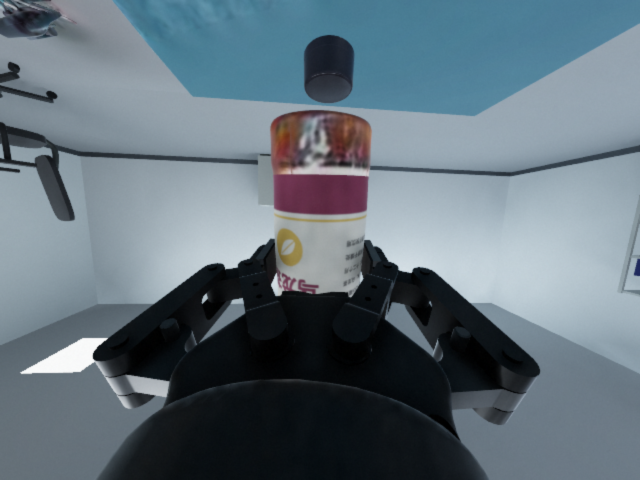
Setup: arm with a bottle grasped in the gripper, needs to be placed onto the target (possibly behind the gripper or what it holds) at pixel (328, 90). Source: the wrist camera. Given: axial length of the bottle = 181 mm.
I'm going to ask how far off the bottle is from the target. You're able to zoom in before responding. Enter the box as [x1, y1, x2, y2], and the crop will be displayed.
[150, 20, 460, 330]
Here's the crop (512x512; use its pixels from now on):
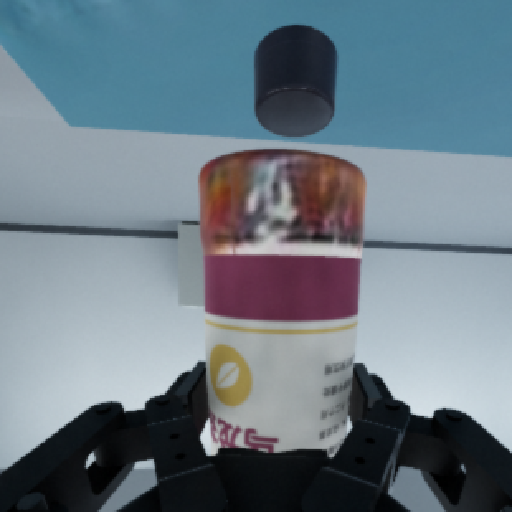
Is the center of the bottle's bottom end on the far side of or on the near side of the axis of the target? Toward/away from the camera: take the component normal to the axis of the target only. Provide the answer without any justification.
near side
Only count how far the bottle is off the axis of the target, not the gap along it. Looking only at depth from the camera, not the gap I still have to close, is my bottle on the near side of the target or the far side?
It's on the near side.
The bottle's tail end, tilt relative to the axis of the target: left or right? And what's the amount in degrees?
right, 1°
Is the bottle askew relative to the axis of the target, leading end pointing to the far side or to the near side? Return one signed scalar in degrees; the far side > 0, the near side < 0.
-10
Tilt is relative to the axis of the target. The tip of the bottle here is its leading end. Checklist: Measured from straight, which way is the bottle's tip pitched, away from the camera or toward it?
The tip is pitched 10° toward the camera.
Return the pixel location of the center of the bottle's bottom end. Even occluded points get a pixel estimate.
[282, 171]
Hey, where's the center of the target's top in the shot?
[294, 116]
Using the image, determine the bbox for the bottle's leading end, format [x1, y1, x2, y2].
[202, 142, 359, 189]
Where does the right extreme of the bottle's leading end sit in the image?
[359, 173]
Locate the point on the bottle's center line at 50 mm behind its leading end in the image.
[279, 304]
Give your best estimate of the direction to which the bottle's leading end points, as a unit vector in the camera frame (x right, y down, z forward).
[0.02, -0.96, -0.29]
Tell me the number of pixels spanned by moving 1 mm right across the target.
2.6
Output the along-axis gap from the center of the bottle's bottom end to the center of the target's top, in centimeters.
2.0 cm
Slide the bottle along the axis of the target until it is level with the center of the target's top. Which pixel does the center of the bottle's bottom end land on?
[283, 113]
